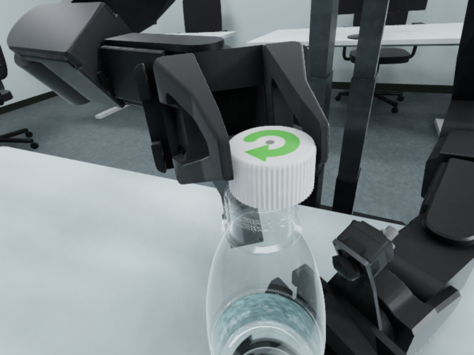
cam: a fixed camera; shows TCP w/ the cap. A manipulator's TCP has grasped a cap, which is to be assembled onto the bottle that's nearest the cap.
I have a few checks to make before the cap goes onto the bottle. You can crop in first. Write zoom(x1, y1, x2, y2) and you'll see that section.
zoom(190, 100, 380, 290)
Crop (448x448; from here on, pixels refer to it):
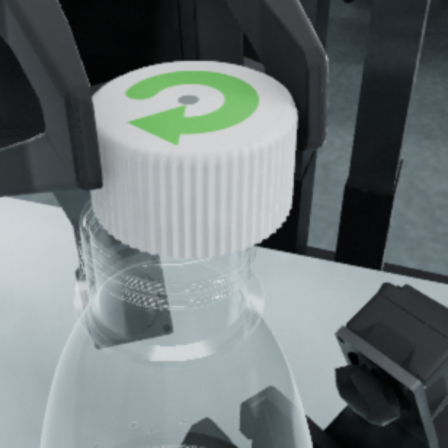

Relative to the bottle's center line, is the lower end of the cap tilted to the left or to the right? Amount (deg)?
0°

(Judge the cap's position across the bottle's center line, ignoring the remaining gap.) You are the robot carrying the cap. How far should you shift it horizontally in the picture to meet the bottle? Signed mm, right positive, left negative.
-4.1 mm

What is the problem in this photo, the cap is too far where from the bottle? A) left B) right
B

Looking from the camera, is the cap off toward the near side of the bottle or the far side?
Far side

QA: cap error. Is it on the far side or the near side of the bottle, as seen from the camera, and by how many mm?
Far side, 2.1 mm

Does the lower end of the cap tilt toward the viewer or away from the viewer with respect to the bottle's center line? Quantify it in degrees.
Away, 1°
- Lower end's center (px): (190, 194)
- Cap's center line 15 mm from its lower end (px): (188, 112)
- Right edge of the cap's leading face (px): (290, 192)
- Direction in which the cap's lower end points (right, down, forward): [0.08, 0.83, 0.55]
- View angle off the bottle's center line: 55°
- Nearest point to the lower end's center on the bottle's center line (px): (164, 202)
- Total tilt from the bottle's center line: 1°
